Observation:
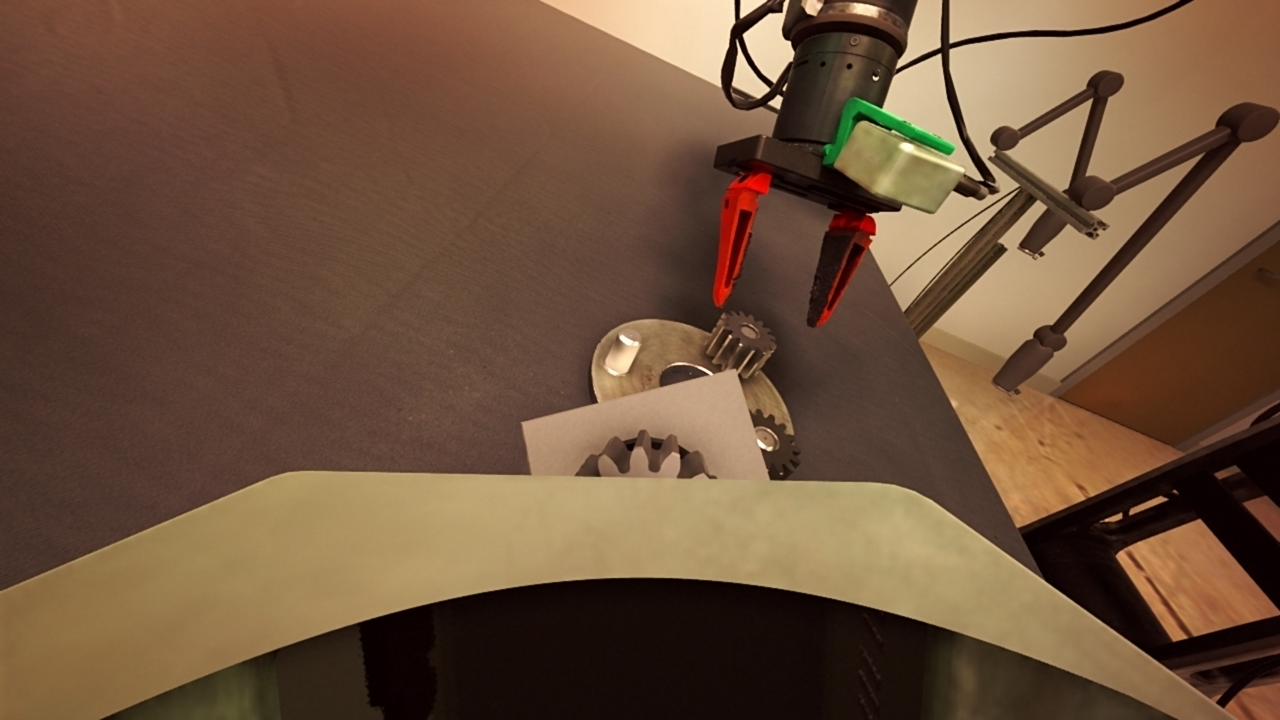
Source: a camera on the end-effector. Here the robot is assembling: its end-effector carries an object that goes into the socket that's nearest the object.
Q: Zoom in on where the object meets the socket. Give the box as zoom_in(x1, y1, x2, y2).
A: zoom_in(480, 330, 800, 650)
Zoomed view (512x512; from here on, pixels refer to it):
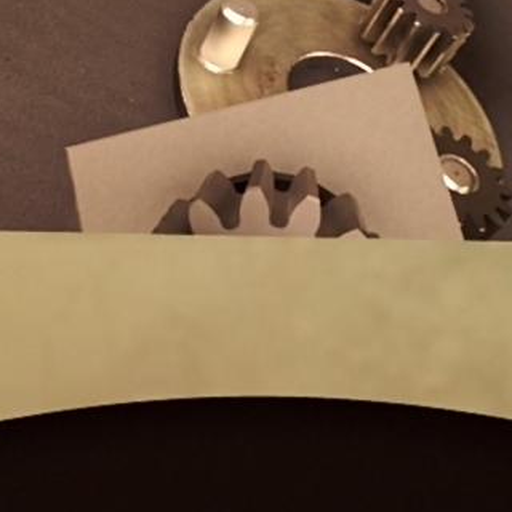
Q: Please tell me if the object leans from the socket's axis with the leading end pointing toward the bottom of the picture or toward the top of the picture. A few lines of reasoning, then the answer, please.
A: Leading end at (266, 278)
10 mm back along its center line: (264, 297)
If it were straight, that would be at (265, 281)
The difference has a component of 16.8 px toward the bottom of the picture
At about 6.37 px/mm, that's 16.8 / 6.37 = 2.6 mm
Its rear end leans asin(2.6 / 10) = 15° that way, so its leading end points toward the top of the picture
So: Up
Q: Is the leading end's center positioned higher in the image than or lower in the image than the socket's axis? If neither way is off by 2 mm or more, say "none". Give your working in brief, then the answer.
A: Leading end at (266, 278), socket at (265, 291)
Gap along the axis ≈ 9.0 mm
Pushed straight in, it lands at (267, 276)
Its miss has a component of 15.2 px toward the top of the picture
Scale that way ≈ 5.56 px/mm
Offset = 15.2 / 5.56 = 2.7 mm
So: Higher
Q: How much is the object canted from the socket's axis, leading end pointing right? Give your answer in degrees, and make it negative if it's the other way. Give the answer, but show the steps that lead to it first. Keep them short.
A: Leading end at (266, 278)
10 mm back along its center line: (264, 297)
If it were straight, that would be at (265, 281)
The difference has a component of 1.1 px left
At about 6.08 px/mm, that's 1.1 / 6.08 = 0.2 mm
Its rear end leans asin(0.2 / 10) = 1° that way, so its leading end points right
So: 1
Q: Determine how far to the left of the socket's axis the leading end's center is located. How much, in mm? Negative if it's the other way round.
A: -0.4
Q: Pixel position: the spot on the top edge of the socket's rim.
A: (265, 170)
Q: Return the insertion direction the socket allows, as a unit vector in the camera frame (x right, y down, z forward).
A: [0.03, 0.25, 0.97]
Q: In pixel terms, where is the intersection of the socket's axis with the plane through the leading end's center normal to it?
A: (264, 294)
